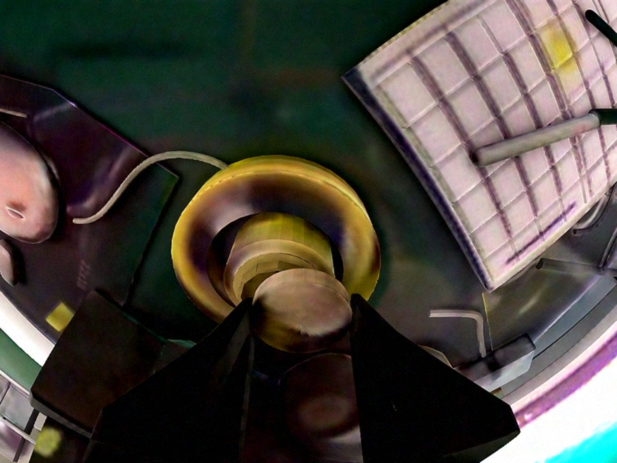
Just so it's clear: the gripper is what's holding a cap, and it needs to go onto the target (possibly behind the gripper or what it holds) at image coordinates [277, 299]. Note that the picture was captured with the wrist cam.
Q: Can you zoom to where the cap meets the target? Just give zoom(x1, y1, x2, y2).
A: zoom(220, 190, 440, 410)
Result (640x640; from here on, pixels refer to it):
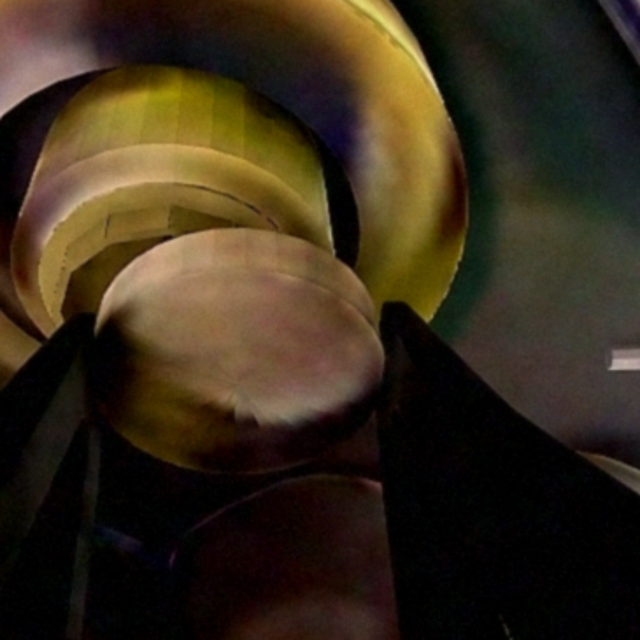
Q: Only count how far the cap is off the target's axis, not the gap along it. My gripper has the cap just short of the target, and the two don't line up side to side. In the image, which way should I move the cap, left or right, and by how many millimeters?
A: Left, 10.0 mm
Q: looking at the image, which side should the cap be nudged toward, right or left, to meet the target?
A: left
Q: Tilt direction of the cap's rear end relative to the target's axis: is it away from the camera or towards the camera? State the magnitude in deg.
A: towards, 3°
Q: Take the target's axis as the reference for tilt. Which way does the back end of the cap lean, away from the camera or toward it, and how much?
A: Toward the camera, 3 degrees.
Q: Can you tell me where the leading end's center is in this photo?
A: (237, 342)
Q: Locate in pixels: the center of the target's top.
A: (168, 319)
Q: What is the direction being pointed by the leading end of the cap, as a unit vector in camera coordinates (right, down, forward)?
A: [-0.02, -0.47, 0.88]
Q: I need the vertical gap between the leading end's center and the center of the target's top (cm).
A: 0.39 cm
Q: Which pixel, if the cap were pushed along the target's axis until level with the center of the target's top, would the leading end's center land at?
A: (237, 322)
